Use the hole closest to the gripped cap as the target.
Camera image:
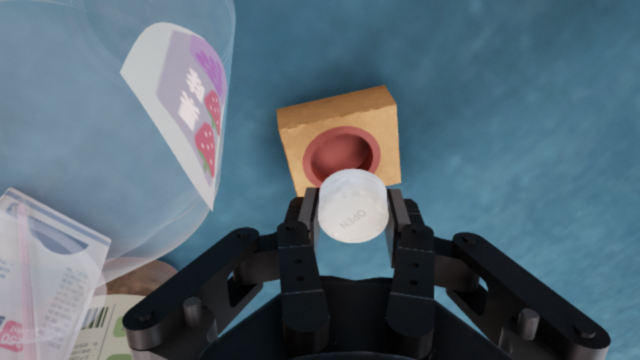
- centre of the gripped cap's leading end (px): [352, 196]
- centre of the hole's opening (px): [341, 160]
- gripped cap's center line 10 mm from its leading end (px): [352, 209]
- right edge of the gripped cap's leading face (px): [386, 189]
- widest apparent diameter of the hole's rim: 64 px
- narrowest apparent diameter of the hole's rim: 51 px
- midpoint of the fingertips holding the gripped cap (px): [352, 210]
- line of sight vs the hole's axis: 36 degrees
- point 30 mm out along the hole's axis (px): [353, 196]
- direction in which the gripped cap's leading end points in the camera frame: [0.06, -0.60, 0.80]
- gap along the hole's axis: 26.9 mm
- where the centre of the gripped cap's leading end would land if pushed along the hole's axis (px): [342, 164]
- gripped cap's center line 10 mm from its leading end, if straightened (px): [357, 209]
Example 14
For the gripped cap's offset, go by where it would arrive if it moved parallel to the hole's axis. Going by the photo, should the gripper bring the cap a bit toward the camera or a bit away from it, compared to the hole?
A bit toward the camera, 2.7 mm.
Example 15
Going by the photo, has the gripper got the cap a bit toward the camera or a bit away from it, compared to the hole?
A bit away from the camera, 2.7 mm.
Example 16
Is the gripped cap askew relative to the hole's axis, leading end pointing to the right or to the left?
right
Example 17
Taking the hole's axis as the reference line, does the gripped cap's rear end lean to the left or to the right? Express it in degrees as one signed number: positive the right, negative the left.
-11
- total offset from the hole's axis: 2.7 mm
